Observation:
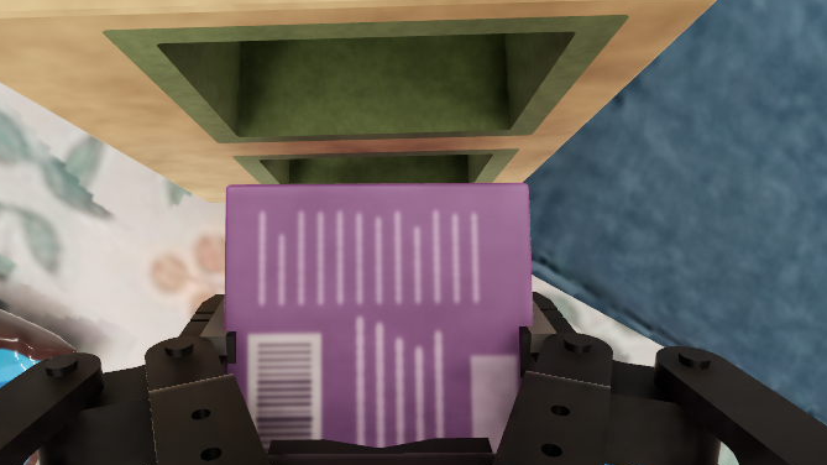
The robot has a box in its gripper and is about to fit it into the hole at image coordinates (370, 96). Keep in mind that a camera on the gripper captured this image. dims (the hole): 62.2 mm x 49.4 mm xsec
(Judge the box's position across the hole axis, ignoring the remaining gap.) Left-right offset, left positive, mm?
-0.7 mm
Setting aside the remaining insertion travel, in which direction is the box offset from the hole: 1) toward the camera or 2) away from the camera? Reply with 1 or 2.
2
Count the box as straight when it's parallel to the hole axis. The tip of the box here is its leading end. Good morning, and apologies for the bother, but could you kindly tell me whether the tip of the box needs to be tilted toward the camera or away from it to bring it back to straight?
Away
